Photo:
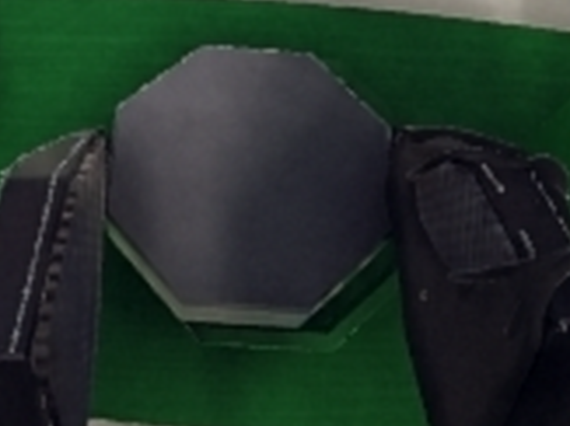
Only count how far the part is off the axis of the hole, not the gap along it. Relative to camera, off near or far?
Near

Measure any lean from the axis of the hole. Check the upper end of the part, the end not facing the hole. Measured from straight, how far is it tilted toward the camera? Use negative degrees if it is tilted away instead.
-5°

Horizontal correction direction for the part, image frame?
right
